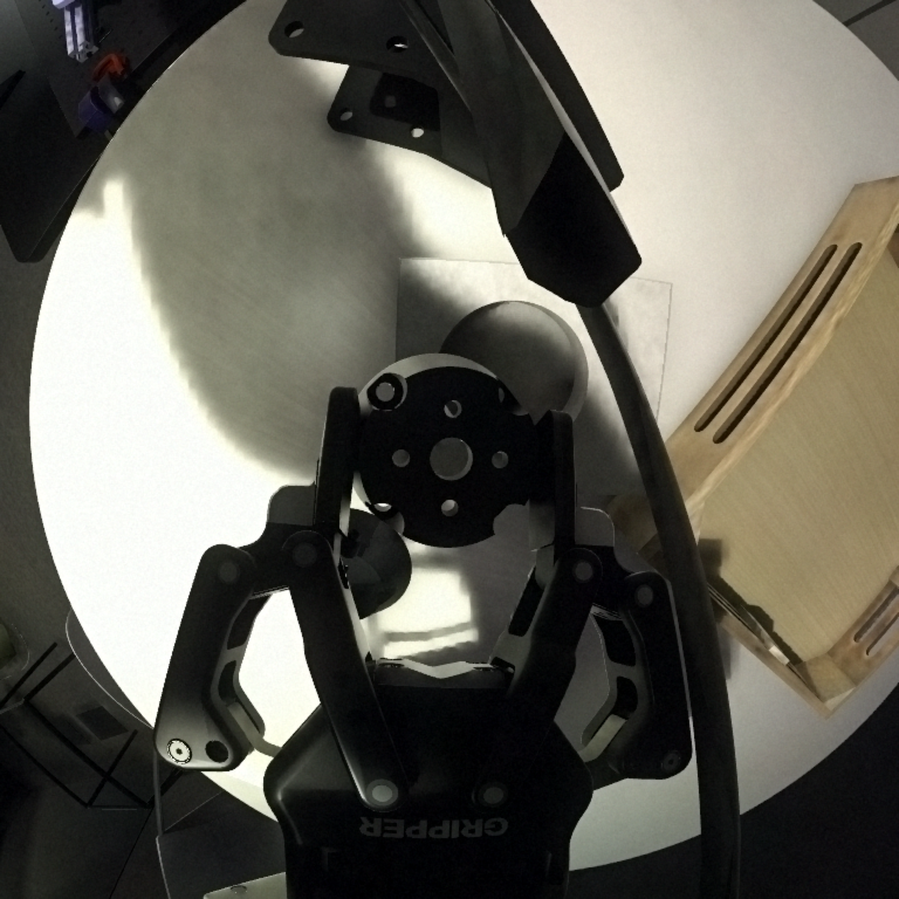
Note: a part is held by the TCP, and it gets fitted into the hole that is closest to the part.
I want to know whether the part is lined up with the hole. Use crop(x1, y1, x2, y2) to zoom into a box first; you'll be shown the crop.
crop(210, 220, 650, 660)
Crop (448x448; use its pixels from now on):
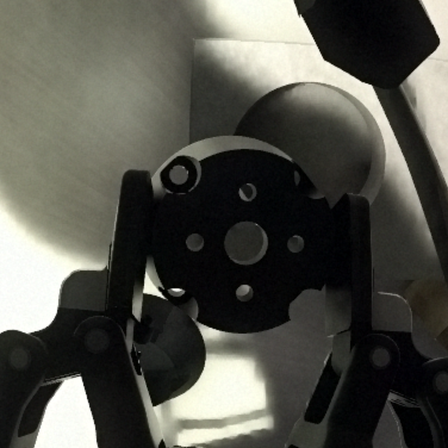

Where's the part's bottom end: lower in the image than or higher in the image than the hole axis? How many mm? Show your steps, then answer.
Leading end at (231,230), hole at (309,161)
Gap along the axis ≈ 37.3 mm
Pushed straight in, it lands at (234,204)
Its miss has a component of 43.1 px down in the image
Scale that way ≈ 2.44 px/mm
Offset = 43.1 / 2.44 = 17.7 mm
Final answer: lower, 17.7 mm

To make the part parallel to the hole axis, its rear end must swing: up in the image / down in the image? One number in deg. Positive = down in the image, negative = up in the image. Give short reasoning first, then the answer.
Leading end at (231,230)
30 mm back along its center line: (242,240)
If it were straight, that would be at (227,262)
The difference has a component of 21.2 px up in the image
At about 3.51 px/mm, that's 21.2 / 3.51 = 6.0 mm
Its rear end leans asin(6.0 / 30) = 12° that way, so its leading end points down in the image
Final answer: +12

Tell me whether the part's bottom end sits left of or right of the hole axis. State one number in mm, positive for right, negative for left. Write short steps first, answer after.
Leading end at (231,230), hole at (309,161)
Gap along the axis ≈ 37.3 mm
Pushed straight in, it lands at (234,204)
Its miss has a component of 74.4 px left
Scale that way ≈ 2.49 px/mm
Offset = 74.4 / 2.49 = 29.9 mm
Final answer: -29.9

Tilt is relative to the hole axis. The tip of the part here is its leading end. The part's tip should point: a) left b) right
b

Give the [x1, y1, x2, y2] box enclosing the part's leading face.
[136, 136, 322, 321]

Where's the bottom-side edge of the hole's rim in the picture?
(306,237)

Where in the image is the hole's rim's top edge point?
(310,81)

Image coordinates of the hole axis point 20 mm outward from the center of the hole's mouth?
(316,169)

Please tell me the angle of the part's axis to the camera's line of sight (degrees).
8 deg

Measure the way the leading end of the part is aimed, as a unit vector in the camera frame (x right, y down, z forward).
[-0.13, -0.09, 0.99]

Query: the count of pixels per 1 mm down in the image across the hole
2.5
